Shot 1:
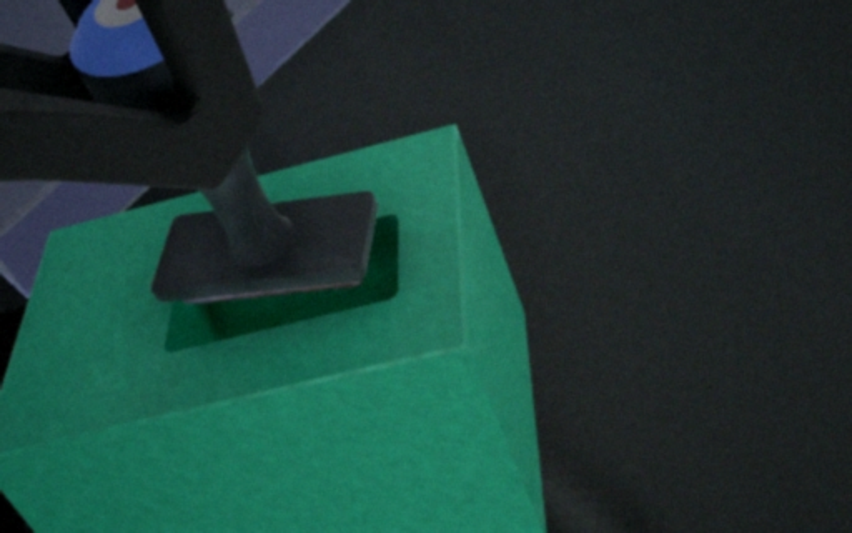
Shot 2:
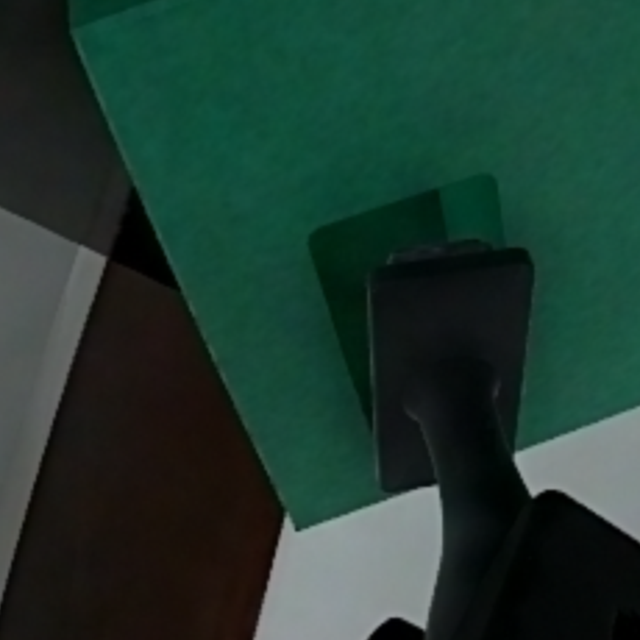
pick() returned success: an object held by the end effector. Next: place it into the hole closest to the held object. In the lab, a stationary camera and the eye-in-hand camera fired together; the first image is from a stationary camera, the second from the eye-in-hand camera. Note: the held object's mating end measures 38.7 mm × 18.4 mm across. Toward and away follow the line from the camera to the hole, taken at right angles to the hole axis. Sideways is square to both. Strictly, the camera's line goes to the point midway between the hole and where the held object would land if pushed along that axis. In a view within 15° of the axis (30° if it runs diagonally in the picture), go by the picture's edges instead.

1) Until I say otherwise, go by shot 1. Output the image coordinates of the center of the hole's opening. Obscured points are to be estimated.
(283,282)

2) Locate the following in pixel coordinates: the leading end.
(279,272)

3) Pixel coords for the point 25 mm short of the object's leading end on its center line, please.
(223,173)

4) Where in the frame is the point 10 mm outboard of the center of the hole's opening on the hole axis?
(261,240)

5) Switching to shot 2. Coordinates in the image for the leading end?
(435,341)

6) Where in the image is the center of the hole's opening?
(429,328)

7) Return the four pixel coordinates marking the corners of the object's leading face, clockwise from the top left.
(384,247), (490,233), (477,418), (389,432)

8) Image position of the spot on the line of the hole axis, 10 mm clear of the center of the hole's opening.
(455,383)

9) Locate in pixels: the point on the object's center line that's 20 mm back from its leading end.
(474,467)

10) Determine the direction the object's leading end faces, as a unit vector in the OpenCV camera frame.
[-0.23, -0.73, 0.65]

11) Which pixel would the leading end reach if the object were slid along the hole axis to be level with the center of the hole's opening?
(430,329)

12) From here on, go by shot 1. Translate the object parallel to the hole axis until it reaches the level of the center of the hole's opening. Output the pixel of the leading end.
(283,281)

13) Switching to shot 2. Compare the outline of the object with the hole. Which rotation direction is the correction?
Counterclockwise

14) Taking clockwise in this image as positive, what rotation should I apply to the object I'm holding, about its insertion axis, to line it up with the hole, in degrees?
-9°
